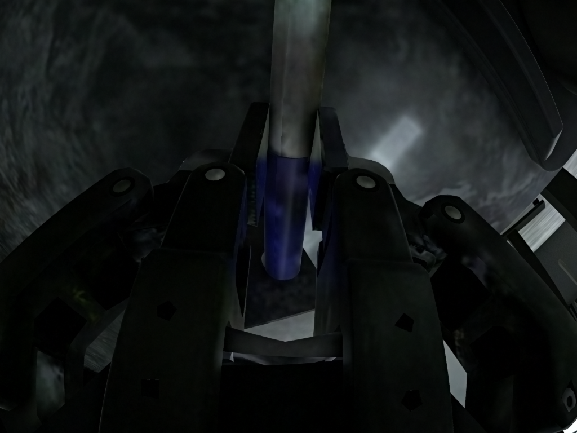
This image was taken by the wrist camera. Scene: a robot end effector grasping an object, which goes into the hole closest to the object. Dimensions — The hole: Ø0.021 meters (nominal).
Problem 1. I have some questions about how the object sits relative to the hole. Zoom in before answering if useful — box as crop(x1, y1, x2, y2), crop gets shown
crop(200, 160, 390, 350)
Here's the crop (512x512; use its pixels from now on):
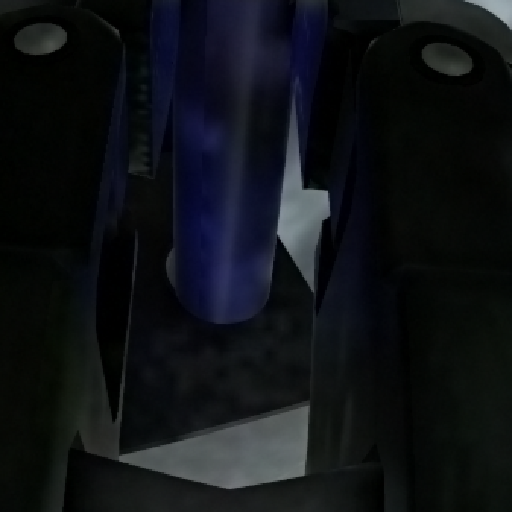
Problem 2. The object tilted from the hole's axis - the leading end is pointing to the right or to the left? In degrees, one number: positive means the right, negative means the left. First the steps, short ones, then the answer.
Leading end at [222, 287]
50 mm back along its center line: [228, 52]
If it were straight, that would be at [285, 53]
The difference has a component of 55.1 px to the left
At about 7.09 px/mm, that's 55.1 / 7.09 = 7.8 mm
Its back end leans asin(7.8 / 50) = 9° that way, so its leading end points to the right
=> 9
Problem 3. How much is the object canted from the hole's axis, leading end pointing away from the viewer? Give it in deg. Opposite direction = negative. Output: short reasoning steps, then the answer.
If it were straight, the object would be seen about 43° from end-on
It's seen about 41° from end-on
Its back end leans 43 - 41 = 2° toward the viewer, so its leading end points away from the viewer
=> 2
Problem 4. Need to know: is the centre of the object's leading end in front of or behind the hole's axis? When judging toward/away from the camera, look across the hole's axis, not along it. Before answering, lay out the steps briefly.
Leading end at [222, 287], hole at [217, 270]
Gap along the axis ≈ 7.3 mm
Pushed straight in, it lands at [215, 312]
Its miss has a component of 40.6 px toward the viewer
Scale that way ≈ 3.72 px/mm
Offset = 40.6 / 3.72 = 10.9 mm
=> In front
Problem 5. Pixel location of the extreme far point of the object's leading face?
[230, 252]
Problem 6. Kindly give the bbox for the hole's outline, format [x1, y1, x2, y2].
[166, 234, 267, 310]
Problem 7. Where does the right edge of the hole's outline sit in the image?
[268, 283]
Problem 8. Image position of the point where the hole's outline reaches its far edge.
[226, 236]
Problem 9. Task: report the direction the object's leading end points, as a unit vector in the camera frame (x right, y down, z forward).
[-0.03, 0.78, 0.62]
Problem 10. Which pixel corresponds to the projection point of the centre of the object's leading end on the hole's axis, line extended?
[223, 245]
